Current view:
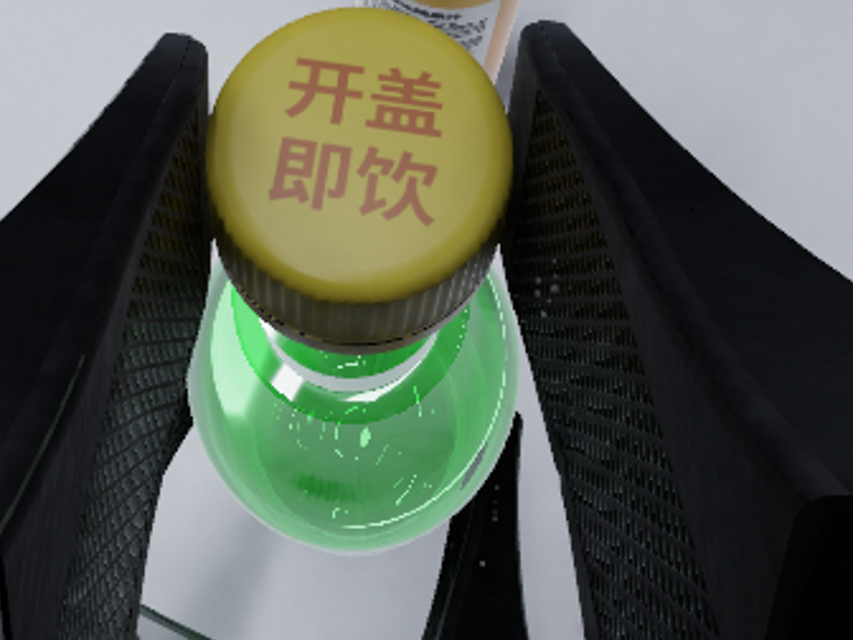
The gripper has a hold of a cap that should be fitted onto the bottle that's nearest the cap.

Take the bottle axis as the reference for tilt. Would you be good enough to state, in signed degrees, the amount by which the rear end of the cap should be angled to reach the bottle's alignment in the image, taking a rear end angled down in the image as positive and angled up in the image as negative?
+6°
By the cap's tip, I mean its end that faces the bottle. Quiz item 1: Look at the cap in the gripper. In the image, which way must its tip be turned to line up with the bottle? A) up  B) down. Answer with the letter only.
A
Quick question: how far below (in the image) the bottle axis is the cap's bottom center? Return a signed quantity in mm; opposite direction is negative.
0
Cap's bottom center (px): (356, 201)
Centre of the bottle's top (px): (349, 265)
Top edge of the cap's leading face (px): (356, 69)
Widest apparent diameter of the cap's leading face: 289 px
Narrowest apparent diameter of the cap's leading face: 285 px
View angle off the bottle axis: 11°
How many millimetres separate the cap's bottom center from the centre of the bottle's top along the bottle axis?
Hard to tell when looking along the axis: roughly 28 to 45 mm. A side view would help.
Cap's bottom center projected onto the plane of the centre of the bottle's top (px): (355, 262)
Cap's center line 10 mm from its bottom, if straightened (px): (357, 175)
